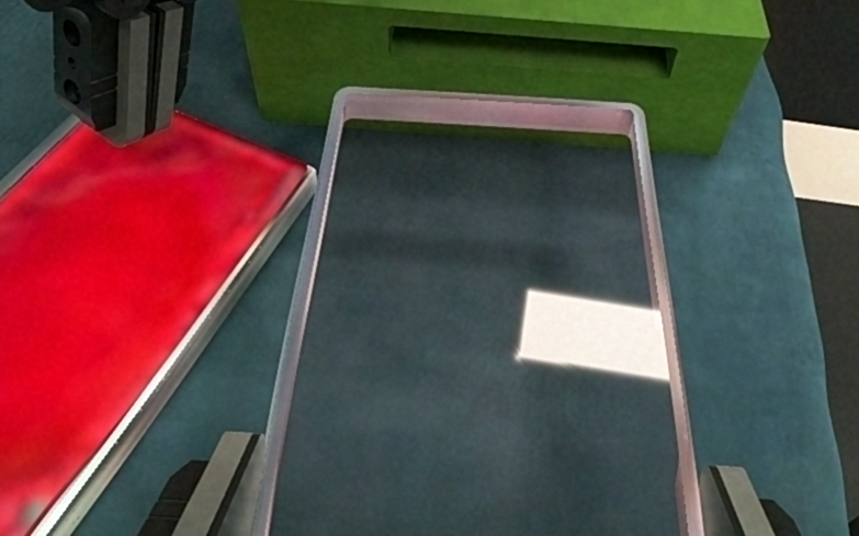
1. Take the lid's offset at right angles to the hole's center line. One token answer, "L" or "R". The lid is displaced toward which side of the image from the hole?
L

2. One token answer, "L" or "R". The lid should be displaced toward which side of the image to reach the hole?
R

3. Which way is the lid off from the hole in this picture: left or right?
left

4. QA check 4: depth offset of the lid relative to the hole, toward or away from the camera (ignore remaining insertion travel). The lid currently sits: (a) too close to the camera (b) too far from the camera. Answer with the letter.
a
